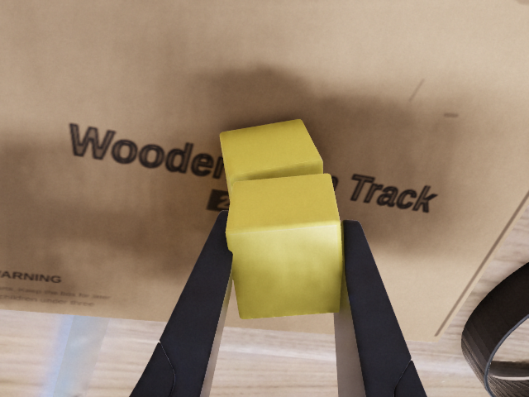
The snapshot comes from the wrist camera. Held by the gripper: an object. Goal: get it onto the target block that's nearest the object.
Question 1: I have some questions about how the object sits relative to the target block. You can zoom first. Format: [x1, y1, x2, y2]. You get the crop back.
[180, 120, 390, 330]
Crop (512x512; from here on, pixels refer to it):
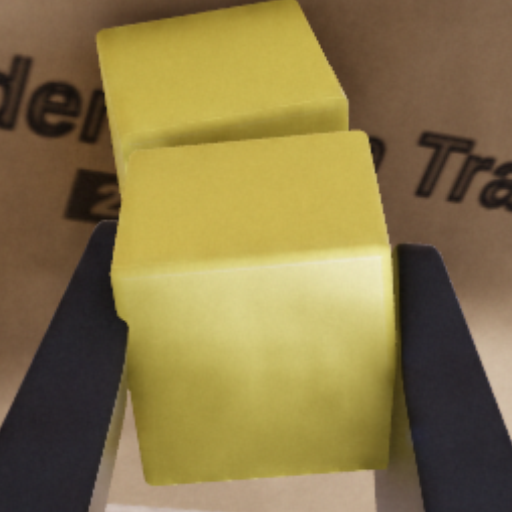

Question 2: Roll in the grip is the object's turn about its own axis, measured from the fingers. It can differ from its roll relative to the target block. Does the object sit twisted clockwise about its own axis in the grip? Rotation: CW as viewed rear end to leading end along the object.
no

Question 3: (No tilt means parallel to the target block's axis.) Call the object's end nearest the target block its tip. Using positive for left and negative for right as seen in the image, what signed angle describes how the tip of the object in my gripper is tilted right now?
-8.7°

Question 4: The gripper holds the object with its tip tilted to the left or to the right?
The tip is tilted to the right.

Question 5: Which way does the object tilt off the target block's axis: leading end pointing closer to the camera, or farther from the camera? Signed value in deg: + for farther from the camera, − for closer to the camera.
10.7

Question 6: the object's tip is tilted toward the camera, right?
no

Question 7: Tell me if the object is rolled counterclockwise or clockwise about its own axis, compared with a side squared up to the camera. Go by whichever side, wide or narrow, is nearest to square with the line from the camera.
counterclockwise
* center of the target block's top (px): (244, 211)
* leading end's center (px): (257, 241)
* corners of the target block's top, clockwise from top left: (119, 138), (351, 97), (356, 277), (147, 317)
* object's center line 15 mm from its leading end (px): (259, 315)
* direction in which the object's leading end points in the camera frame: [0.02, -0.46, 0.89]
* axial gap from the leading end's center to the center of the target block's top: 6 mm
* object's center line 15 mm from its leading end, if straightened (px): (288, 329)
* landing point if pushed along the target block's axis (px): (246, 208)
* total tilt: 13.8°
